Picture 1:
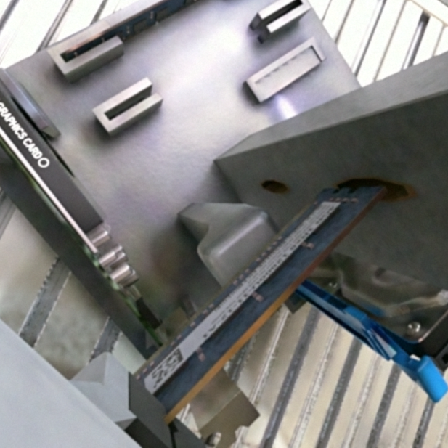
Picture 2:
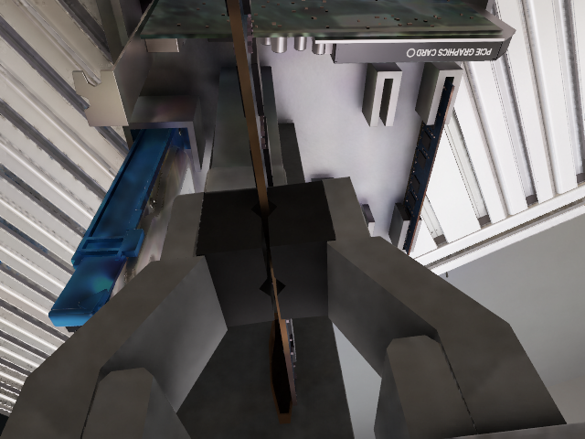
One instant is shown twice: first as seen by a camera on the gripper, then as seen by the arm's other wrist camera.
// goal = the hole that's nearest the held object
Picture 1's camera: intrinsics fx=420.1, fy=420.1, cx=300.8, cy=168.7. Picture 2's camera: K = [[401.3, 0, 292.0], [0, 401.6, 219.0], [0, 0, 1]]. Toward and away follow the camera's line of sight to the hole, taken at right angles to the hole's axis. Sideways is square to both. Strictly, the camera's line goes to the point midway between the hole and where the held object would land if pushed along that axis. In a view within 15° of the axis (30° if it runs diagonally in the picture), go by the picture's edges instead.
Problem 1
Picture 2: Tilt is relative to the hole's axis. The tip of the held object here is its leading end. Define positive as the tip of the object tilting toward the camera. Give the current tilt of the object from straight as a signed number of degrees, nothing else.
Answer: -3

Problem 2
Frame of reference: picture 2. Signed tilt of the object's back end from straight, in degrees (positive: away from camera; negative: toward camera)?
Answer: -3°

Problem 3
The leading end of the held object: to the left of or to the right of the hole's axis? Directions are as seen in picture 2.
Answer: Right

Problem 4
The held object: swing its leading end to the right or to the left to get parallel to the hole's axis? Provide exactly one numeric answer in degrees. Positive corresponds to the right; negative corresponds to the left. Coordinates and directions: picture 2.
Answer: -5

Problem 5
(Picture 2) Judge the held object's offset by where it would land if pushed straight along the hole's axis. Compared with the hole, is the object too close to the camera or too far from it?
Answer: Too close

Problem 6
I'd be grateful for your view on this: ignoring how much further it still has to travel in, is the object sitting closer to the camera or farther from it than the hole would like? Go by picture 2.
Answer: closer
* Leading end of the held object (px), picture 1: [352, 189]
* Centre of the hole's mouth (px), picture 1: [367, 188]
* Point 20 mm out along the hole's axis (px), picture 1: [309, 237]
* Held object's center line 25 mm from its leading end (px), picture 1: [280, 261]
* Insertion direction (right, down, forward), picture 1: [0.76, -0.57, 0.31]
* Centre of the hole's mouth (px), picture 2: [281, 361]
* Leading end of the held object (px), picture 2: [290, 357]
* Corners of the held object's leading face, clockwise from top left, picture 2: [285, 317], [289, 317], [297, 405], [292, 406]
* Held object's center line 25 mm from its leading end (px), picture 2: [284, 311]
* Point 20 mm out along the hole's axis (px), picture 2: [280, 324]
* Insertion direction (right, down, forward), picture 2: [-0.01, 0.77, 0.64]
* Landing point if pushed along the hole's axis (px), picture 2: [290, 365]
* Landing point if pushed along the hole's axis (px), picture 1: [364, 179]
